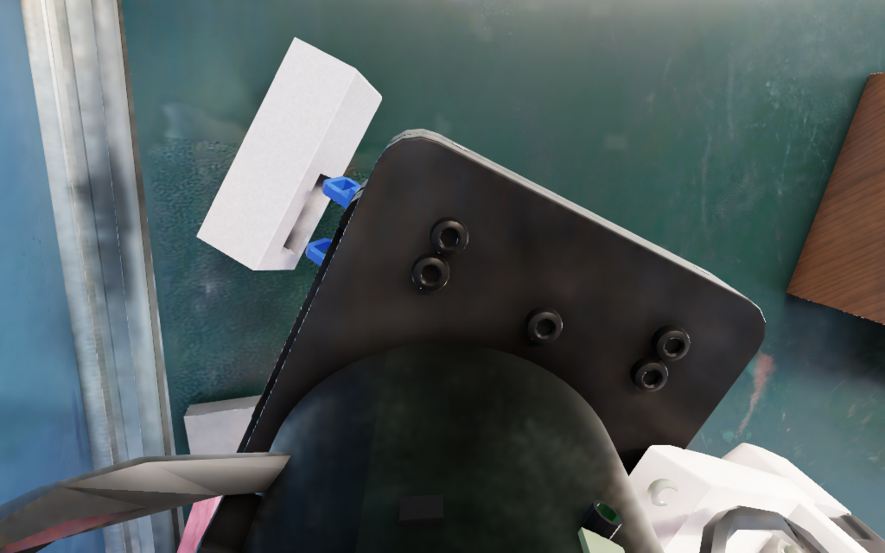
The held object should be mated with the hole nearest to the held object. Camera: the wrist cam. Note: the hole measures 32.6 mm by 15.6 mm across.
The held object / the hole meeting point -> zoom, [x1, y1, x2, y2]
[220, 80, 420, 280]
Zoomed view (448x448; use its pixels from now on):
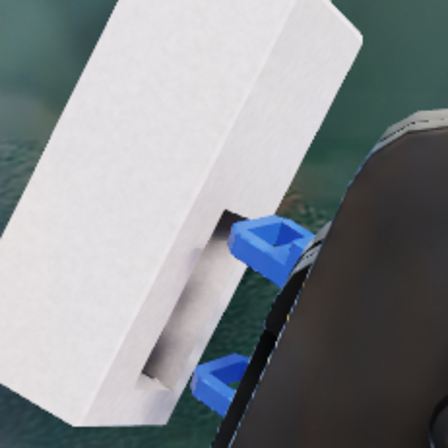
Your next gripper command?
Tilt the held object's back end 4° up in the image and 11° farther from the camera, pivoting on its leading end. Twist it 24° clockwise, as seen from its back end. Move the held object 3.0 mm down in the image and 6.3 mm farther from the camera. Then push it straight in.
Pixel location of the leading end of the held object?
(230, 301)
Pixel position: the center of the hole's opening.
(197, 303)
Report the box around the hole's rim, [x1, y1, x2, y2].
[132, 208, 259, 390]
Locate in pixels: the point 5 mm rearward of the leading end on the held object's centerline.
(252, 316)
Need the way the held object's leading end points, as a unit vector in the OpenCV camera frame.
[-0.79, -0.52, 0.32]
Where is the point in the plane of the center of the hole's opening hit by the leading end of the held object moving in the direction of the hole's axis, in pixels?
(193, 280)
